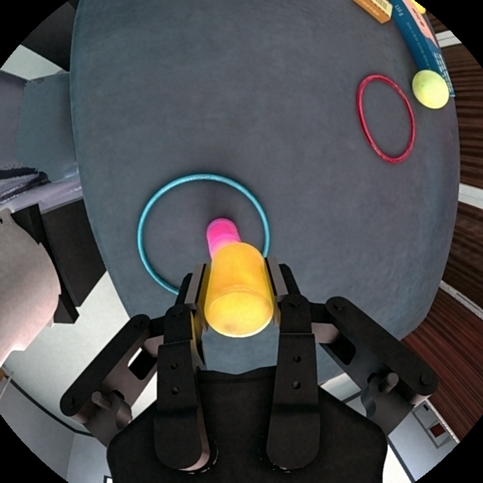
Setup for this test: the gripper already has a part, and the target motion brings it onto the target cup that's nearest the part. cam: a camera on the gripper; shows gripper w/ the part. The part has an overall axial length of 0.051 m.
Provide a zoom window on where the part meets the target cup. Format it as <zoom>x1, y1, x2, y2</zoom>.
<zoom>190, 180, 340, 330</zoom>
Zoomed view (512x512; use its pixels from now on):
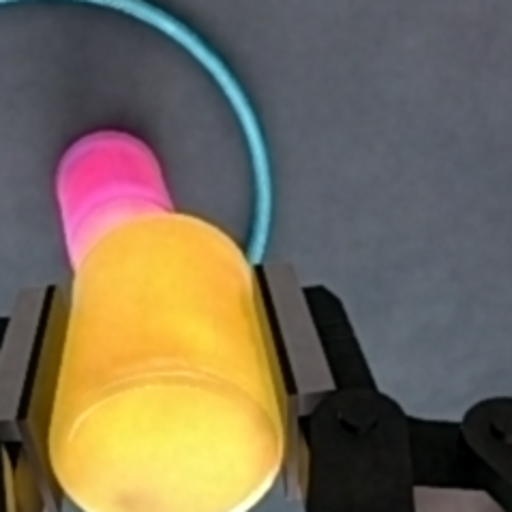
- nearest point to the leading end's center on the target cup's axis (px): (144, 307)
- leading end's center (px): (163, 297)
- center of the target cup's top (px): (128, 251)
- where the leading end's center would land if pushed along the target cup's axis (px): (144, 243)
